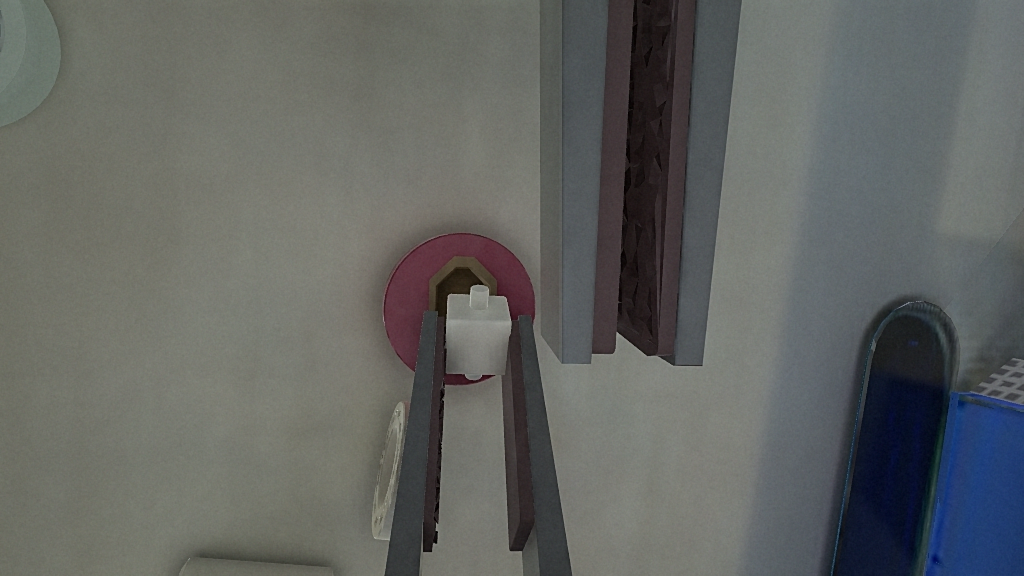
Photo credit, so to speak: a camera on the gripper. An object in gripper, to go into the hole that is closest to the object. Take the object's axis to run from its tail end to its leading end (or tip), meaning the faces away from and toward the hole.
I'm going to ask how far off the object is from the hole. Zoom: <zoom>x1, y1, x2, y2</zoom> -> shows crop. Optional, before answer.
<zoom>370, 230, 550, 410</zoom>
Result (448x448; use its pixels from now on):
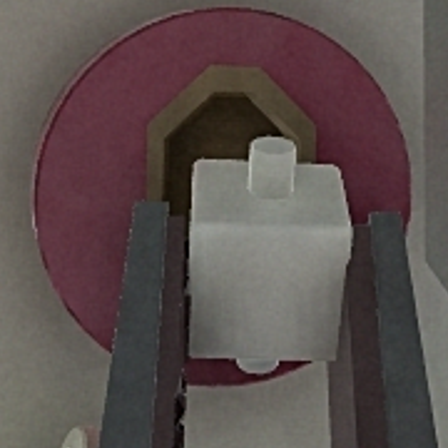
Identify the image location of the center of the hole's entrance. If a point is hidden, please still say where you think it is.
(231, 200)
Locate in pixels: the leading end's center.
(262, 223)
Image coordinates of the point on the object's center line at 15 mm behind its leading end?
(267, 285)
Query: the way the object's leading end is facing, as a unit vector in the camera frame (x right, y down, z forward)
[-0.10, -0.39, 0.91]
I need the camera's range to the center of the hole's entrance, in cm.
17.0 cm
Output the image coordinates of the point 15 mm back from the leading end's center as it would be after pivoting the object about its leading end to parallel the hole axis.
(292, 244)
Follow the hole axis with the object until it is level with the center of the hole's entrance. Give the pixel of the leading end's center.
(231, 201)
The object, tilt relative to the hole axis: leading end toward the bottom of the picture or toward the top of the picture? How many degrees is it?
Up, 18°
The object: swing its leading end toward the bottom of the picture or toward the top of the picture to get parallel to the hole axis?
Down
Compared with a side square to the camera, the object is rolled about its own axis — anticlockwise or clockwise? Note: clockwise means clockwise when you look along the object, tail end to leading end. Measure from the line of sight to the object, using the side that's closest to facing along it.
Clockwise
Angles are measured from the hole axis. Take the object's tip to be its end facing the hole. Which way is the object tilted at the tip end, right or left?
Right
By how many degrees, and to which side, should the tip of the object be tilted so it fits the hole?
10° to the left
